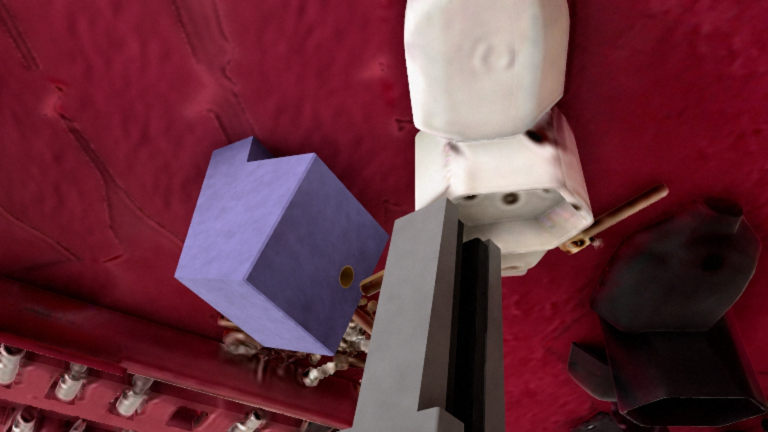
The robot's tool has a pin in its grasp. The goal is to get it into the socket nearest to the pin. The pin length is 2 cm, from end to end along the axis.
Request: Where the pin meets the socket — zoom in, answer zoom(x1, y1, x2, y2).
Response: zoom(310, 240, 410, 340)
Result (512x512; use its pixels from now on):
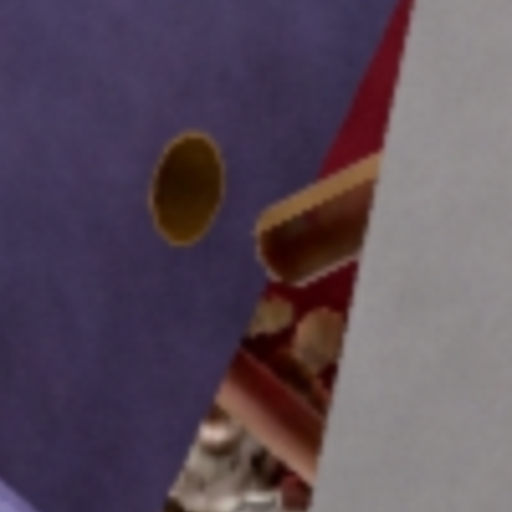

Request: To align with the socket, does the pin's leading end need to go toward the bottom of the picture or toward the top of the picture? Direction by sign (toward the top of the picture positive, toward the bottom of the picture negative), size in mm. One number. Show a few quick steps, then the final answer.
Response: Leading end at [268, 254], socket at [188, 188]
Gap along the axis ≈ 6.9 mm
Pushed straight in, it lands at [152, 248]
Its miss has a component of 61.6 px toward the bottom of the picture
Scale that way ≈ 22.71 px/mm
Offset = 61.6 / 22.71 = 2.7 mm
Answer: 2.7

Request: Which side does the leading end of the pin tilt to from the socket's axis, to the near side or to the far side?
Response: Near side

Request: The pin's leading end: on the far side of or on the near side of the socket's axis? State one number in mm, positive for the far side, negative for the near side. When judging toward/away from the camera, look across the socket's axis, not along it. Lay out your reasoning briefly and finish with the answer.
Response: Leading end at [268, 254], socket at [188, 188]
Gap along the axis ≈ 6.9 mm
Pushed straight in, it lands at [152, 248]
Its miss has a component of 32.4 px to the near side
Scale that way ≈ 15.83 px/mm
Offset = 32.4 / 15.83 = 2.0 mm
Answer: -2.0

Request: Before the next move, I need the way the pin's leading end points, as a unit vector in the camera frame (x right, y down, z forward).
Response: [-0.82, 0.42, 0.38]

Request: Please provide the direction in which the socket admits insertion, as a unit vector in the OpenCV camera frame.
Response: [-0.75, 0.04, 0.65]
